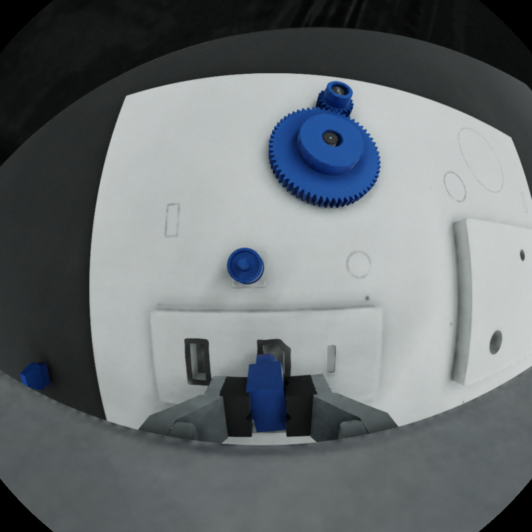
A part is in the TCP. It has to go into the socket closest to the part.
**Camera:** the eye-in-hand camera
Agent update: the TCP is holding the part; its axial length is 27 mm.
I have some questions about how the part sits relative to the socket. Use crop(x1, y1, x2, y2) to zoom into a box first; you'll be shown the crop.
crop(200, 310, 330, 440)
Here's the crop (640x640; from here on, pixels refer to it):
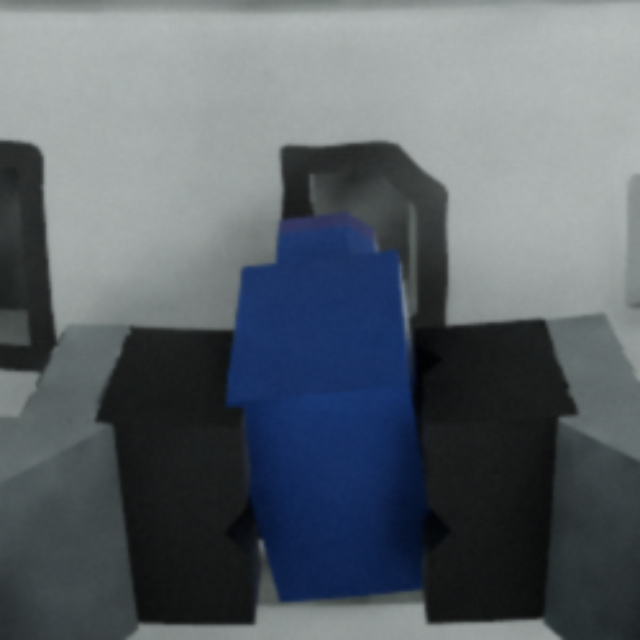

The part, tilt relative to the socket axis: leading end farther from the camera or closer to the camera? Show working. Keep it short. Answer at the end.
Leading end at (338, 293)
20 mm back along its center line: (339, 441)
If it were straight, that would be at (339, 386)
The difference has a component of 59.3 px farther from the camera
At about 11.77 px/mm, that's 59.3 / 11.77 = 5.0 mm
Its back end leans asin(5.0 / 20) = 14° that way, so its leading end points closer to the camera
Final answer: Closer

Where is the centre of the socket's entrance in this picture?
(364, 263)

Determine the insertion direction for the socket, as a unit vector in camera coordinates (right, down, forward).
[0.01, 0.09, 1.00]

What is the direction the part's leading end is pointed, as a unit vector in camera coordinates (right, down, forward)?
[0.01, -0.17, 0.99]

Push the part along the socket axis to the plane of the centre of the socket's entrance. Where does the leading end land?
(338, 262)
